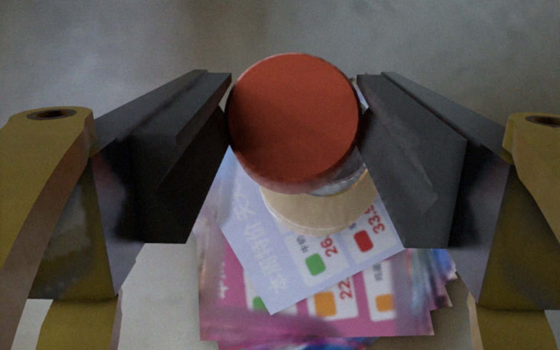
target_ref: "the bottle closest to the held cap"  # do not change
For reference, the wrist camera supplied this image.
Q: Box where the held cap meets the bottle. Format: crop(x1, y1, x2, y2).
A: crop(130, 0, 450, 320)
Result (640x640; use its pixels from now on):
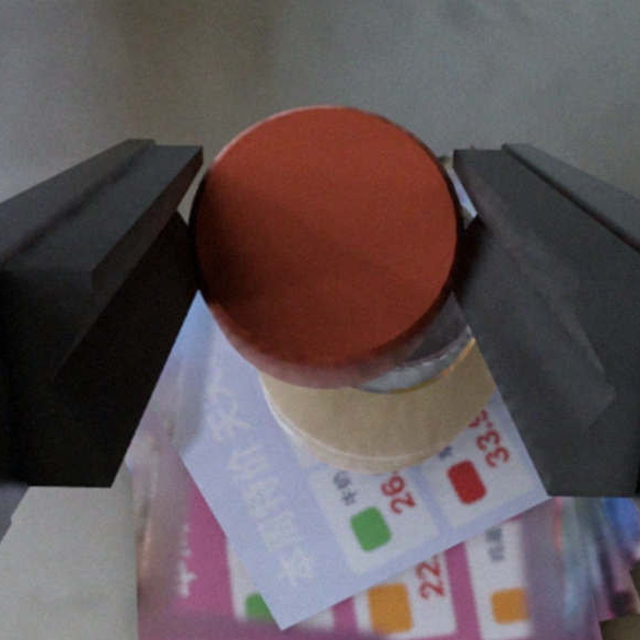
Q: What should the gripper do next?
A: Shift the held cap 11.5 mm right and 3.2 mm farther from the camera. Then guide it straight on.
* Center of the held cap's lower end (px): (325, 270)
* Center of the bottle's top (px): (392, 274)
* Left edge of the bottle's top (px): (291, 262)
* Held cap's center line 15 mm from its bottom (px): (325, 240)
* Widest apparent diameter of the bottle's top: 205 px
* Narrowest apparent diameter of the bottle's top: 194 px
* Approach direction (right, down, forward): [0.04, 0.19, 0.98]
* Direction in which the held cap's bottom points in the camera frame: [0.03, 0.20, 0.98]
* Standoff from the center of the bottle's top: 8.8 mm
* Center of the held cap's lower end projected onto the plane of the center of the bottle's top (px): (325, 284)
